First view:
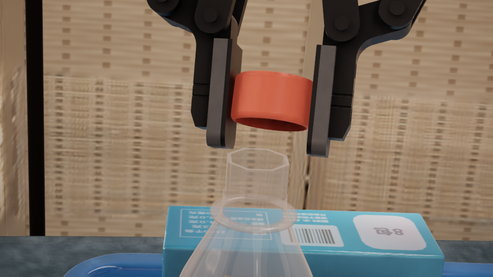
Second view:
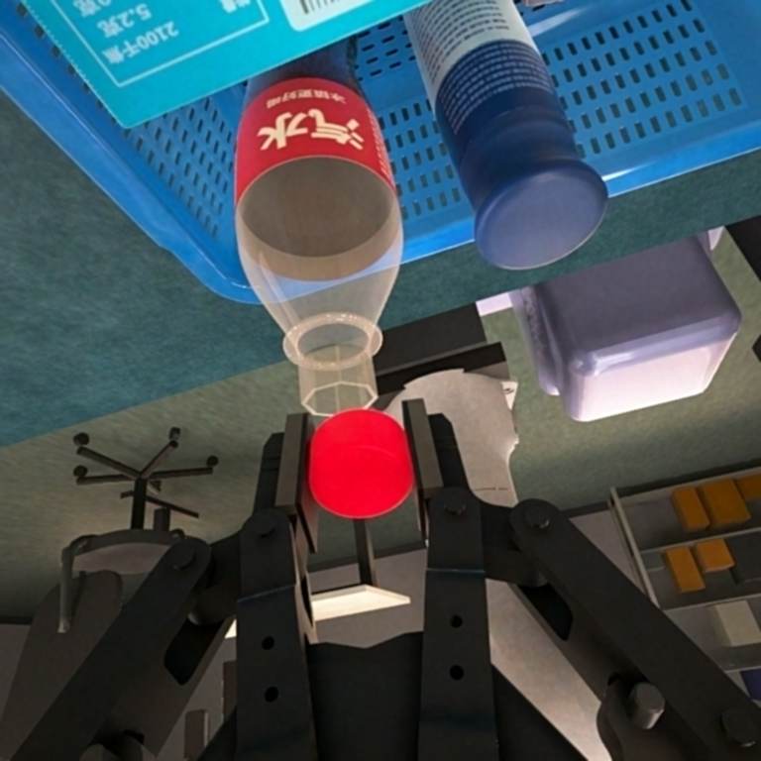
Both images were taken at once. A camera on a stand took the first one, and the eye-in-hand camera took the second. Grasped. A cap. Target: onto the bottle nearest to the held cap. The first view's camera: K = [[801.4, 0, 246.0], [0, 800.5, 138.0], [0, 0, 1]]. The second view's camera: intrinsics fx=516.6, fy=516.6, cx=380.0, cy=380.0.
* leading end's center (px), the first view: [270, 124]
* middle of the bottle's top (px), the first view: [258, 158]
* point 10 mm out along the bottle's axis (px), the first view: [260, 133]
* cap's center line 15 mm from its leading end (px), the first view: [275, 83]
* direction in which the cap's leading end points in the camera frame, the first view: [-0.13, 0.98, -0.13]
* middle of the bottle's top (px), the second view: [340, 400]
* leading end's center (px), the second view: [359, 445]
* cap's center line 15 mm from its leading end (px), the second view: [361, 480]
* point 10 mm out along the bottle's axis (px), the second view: [343, 429]
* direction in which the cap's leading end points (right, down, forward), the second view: [-0.08, -0.55, 0.83]
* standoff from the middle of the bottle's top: 15 mm
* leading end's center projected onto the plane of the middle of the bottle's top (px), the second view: [353, 402]
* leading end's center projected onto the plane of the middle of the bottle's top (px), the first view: [267, 162]
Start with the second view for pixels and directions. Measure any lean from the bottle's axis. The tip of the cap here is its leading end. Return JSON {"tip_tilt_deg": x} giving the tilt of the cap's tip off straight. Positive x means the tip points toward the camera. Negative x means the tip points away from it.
{"tip_tilt_deg": -27}
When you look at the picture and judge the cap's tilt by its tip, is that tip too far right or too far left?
The tip is too far right.
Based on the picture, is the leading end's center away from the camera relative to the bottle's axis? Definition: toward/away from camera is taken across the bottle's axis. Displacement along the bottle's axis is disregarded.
yes
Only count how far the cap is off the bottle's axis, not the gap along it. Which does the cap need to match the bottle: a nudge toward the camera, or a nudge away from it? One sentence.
It needs a nudge toward the camera.
